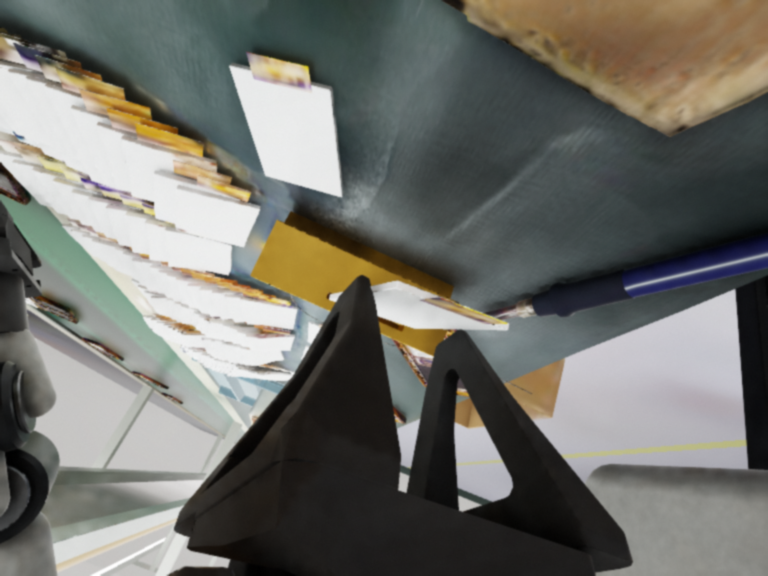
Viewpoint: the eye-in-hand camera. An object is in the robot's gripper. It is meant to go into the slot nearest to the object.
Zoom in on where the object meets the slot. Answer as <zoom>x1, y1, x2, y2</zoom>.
<zoom>260, 180, 500, 420</zoom>
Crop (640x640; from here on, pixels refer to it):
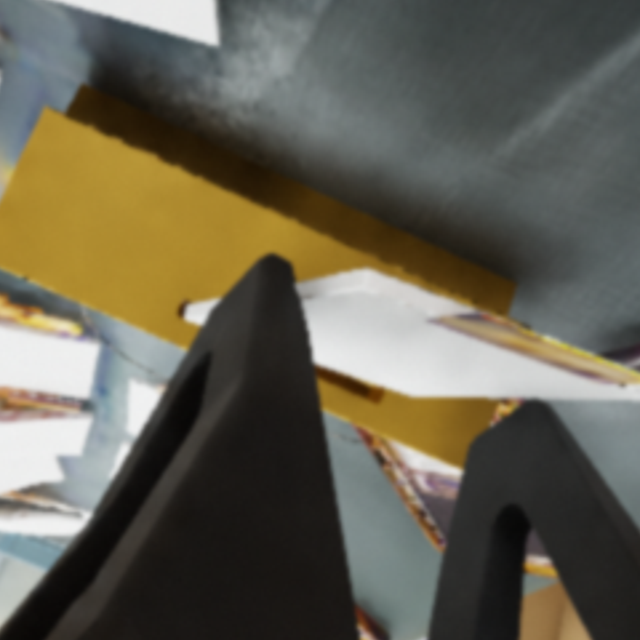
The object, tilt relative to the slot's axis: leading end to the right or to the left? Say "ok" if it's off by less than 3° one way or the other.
Left
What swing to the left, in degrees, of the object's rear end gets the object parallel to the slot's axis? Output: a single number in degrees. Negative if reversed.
+19
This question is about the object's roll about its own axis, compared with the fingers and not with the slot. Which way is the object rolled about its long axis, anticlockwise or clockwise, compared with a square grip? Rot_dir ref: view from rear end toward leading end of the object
Anticlockwise
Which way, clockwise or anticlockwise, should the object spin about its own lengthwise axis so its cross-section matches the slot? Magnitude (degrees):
Clockwise, 7°
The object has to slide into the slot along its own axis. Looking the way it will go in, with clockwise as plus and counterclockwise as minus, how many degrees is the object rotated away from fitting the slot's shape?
-7°
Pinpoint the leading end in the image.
(303, 352)
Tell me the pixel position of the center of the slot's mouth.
(282, 352)
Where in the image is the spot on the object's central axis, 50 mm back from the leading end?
(485, 346)
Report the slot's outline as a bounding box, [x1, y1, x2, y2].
[175, 298, 386, 404]
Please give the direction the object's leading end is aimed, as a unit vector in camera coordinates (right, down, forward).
[-0.44, 0.06, 0.89]
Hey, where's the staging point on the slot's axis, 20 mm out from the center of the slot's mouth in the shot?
(292, 351)
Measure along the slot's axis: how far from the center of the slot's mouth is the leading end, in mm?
Can't tell exactly from nearly end-on: probably 21 to 43 mm. A look from the side would settle it.
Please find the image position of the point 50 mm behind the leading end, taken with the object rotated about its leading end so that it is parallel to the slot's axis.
(352, 350)
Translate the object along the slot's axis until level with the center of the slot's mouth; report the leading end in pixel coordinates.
(282, 353)
